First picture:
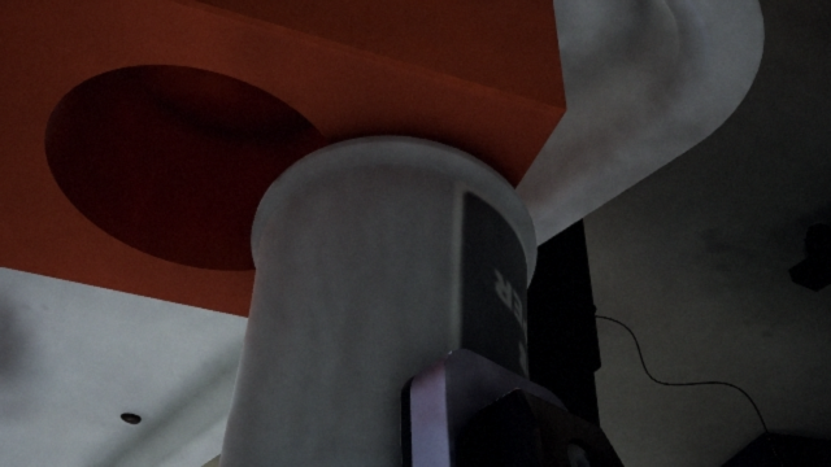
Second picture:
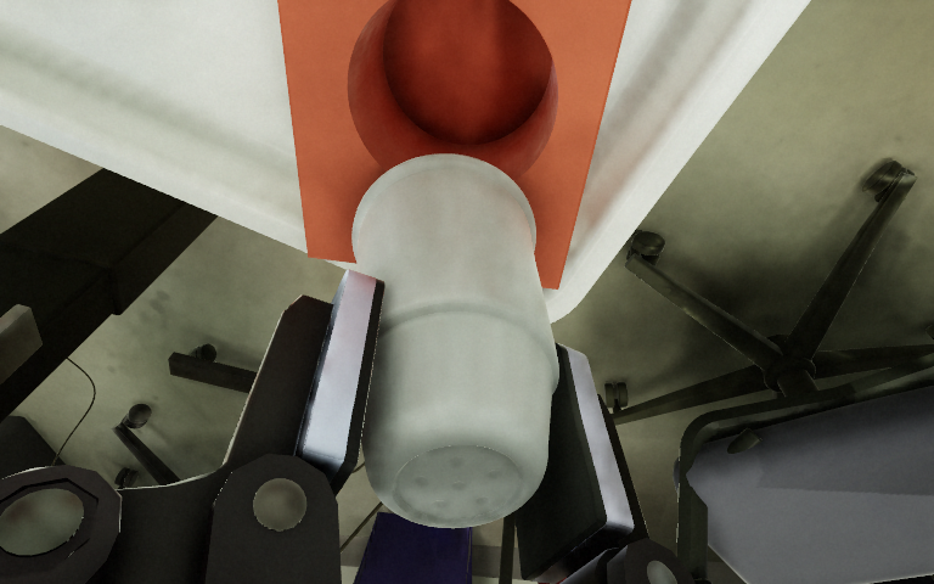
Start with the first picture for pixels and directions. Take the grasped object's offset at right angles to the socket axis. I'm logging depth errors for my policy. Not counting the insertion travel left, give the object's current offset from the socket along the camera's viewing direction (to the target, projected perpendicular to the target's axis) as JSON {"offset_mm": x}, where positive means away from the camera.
{"offset_mm": 2}

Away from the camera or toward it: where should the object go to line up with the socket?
Toward it

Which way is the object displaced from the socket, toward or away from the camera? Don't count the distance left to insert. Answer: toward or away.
away

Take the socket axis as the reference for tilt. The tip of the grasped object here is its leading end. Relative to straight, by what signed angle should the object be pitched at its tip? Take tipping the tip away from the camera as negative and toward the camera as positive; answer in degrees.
+9°

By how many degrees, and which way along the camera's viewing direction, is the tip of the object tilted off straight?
9° away from the camera

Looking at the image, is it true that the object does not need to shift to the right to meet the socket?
Yes

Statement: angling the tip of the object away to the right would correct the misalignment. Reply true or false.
false

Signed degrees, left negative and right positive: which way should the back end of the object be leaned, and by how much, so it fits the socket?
+2°

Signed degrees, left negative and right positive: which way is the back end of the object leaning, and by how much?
-2°
